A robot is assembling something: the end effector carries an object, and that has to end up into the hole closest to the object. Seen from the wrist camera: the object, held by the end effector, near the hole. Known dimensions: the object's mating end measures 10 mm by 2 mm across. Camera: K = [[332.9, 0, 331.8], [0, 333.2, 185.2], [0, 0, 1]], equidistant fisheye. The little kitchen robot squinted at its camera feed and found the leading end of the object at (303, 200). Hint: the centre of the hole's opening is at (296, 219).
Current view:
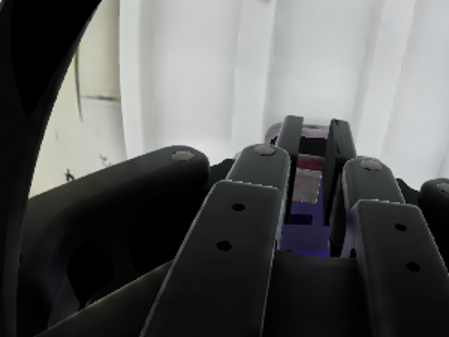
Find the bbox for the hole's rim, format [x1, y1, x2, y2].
[278, 213, 315, 225]

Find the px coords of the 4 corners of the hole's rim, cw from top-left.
(278, 213), (313, 214), (315, 225), (279, 223)

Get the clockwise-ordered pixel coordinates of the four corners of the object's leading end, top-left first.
(291, 197), (316, 201), (316, 204), (291, 200)

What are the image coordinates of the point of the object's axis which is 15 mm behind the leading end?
(309, 168)

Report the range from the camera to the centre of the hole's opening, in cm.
14.3 cm

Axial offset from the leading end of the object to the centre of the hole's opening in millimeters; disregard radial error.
12 mm

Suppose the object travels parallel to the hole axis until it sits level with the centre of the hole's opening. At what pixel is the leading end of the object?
(300, 223)

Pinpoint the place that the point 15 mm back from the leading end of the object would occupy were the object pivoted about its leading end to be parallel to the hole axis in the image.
(308, 168)

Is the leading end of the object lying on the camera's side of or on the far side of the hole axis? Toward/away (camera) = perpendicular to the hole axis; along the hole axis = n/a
Camera's side

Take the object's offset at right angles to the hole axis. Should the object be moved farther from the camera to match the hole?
Yes

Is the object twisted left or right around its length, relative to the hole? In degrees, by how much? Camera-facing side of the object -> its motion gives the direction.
7° left
